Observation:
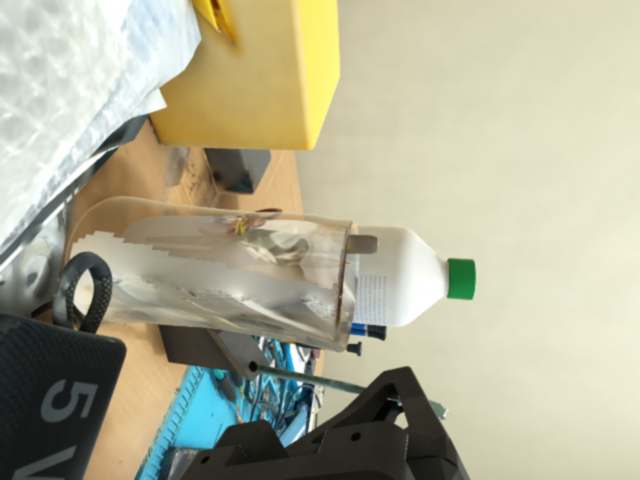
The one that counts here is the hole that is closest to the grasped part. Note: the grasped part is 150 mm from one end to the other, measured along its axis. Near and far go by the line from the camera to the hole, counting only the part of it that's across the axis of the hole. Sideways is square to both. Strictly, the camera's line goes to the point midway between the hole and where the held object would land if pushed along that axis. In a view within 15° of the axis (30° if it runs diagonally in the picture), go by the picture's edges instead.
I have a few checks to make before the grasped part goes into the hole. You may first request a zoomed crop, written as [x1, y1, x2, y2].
[220, 330, 320, 430]
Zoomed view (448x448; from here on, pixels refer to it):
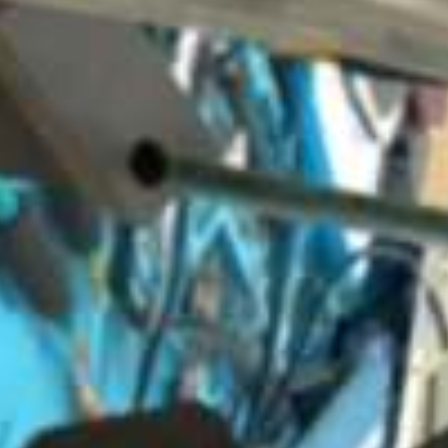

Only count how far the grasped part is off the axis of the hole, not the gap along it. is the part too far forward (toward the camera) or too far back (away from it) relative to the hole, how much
too far back, 4.4 mm

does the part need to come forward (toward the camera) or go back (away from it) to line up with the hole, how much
forward, 4.4 mm

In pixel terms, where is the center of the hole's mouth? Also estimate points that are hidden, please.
[148, 163]

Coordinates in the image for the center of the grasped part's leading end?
[177, 173]

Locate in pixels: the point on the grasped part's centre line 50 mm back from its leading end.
[367, 219]

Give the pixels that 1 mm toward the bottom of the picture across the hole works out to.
7.0

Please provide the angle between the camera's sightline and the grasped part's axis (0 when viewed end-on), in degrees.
31°

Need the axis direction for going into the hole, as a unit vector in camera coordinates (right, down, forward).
[-0.58, -0.01, 0.81]

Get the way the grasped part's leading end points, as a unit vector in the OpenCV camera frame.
[-0.62, 0.13, 0.78]

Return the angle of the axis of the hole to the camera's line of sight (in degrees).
31°

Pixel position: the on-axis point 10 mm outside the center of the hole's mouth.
[178, 182]

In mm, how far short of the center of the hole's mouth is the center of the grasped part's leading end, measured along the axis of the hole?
1.6 mm

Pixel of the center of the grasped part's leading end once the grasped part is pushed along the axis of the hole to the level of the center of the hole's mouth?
[172, 171]

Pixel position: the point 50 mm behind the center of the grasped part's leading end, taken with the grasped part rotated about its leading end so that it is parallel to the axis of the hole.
[353, 282]
